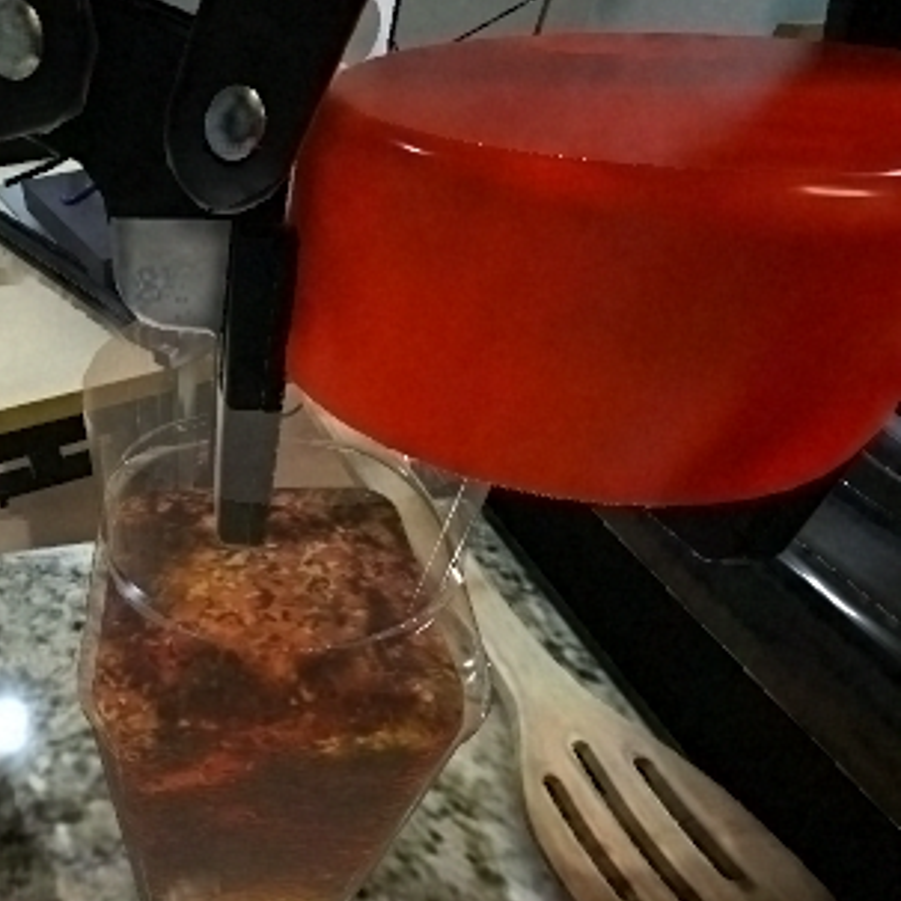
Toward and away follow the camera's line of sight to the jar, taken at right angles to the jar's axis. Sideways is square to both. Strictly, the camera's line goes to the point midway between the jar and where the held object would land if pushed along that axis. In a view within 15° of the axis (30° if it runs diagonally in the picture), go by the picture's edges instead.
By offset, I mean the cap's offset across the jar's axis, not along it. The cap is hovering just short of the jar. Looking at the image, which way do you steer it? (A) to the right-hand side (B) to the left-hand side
B
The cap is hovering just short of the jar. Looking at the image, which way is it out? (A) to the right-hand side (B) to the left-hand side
A
